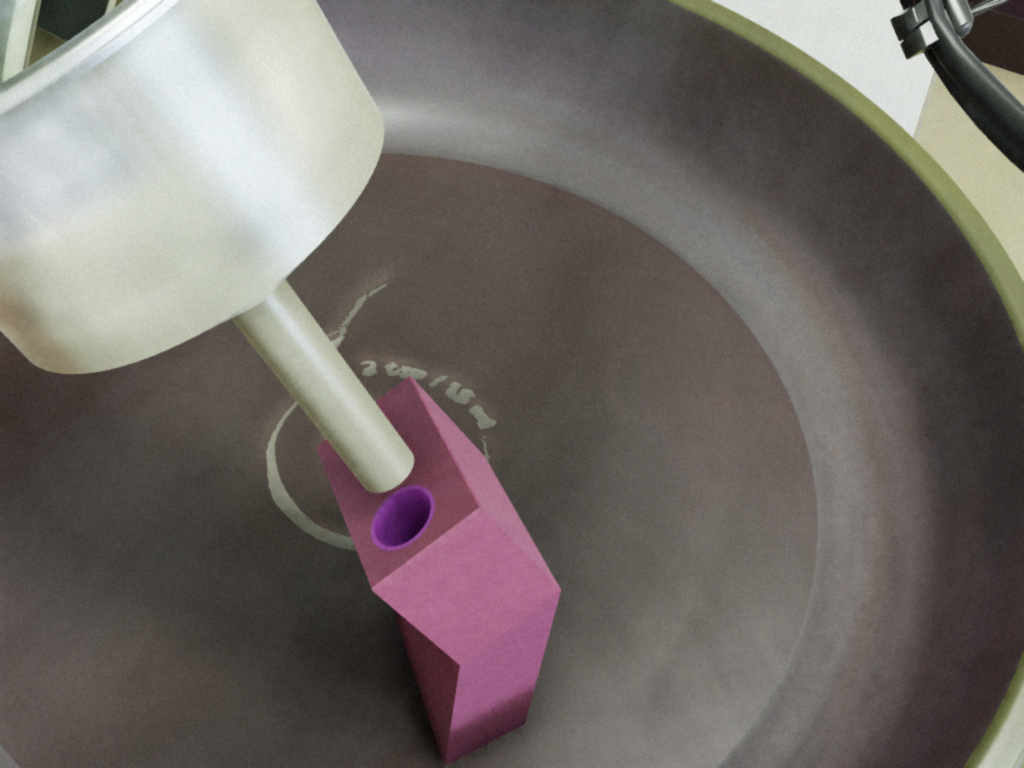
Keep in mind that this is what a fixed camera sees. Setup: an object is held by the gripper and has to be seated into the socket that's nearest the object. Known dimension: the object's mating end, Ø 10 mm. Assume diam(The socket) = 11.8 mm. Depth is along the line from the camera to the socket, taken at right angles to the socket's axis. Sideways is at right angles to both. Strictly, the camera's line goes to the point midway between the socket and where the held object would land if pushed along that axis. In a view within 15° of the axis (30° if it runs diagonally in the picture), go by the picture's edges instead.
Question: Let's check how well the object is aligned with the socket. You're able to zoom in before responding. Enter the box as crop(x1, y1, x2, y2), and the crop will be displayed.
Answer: crop(200, 370, 520, 690)
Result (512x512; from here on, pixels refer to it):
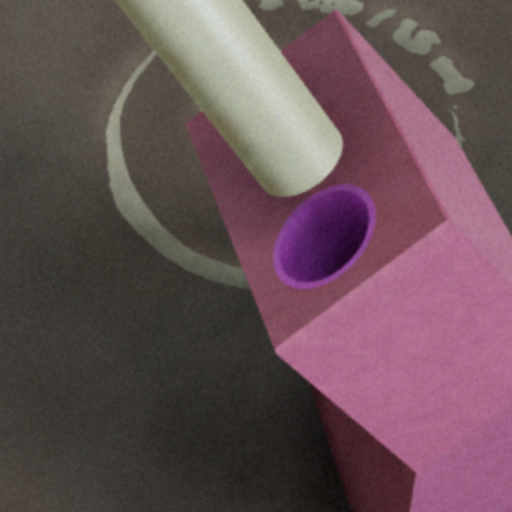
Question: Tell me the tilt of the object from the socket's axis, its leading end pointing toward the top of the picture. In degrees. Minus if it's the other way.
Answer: -7
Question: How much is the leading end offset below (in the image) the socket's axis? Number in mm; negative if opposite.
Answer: -4.2
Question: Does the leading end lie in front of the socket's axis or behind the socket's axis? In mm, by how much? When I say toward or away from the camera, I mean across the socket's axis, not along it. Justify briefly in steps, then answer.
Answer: Leading end at (301, 160), socket at (323, 235)
Gap along the axis ≈ 10.7 mm
Pushed straight in, it lands at (355, 212)
Its miss has a component of 6.8 px toward the viewer
Scale that way ≈ 5.97 px/mm
Offset = 6.8 / 5.97 = 1.1 mm
Answer: In front, 1.1 mm
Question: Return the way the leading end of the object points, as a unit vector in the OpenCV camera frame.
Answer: [0.42, 0.68, 0.61]
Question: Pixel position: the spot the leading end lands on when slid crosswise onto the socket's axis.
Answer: (268, 183)
